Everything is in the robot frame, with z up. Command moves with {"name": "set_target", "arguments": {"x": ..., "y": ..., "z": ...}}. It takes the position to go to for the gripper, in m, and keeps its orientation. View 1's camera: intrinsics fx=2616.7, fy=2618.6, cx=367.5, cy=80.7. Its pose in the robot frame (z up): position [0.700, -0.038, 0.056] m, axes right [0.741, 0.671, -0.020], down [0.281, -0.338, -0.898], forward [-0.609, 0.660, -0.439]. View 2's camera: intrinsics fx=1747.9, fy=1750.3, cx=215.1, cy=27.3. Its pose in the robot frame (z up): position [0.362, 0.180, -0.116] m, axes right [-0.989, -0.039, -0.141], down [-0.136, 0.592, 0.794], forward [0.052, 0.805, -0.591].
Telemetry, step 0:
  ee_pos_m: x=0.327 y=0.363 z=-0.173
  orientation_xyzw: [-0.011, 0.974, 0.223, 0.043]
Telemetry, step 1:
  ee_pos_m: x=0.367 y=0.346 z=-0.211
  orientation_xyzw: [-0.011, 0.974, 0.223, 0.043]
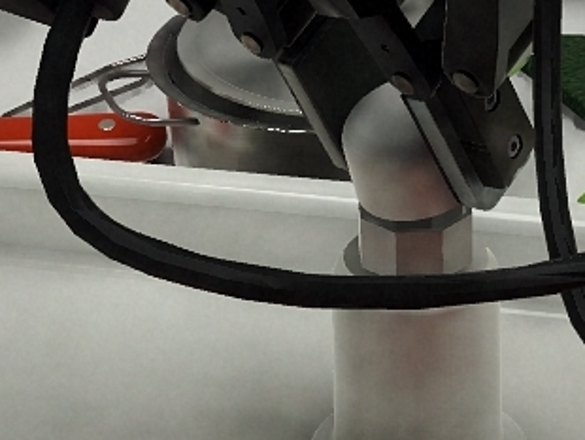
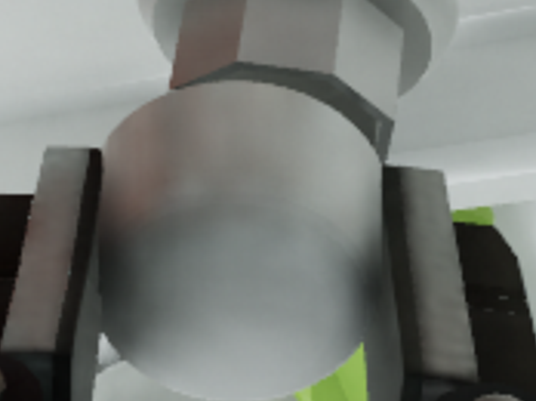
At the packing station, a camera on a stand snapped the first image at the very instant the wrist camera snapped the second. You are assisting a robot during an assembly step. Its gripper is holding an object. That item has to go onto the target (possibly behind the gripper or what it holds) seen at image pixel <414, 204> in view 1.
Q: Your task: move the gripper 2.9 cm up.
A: {"name": "set_target", "arguments": {"x": 0.367, "y": 0.346, "z": -0.182}}

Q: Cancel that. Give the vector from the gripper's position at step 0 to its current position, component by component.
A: x=0.040 y=-0.017 z=-0.038
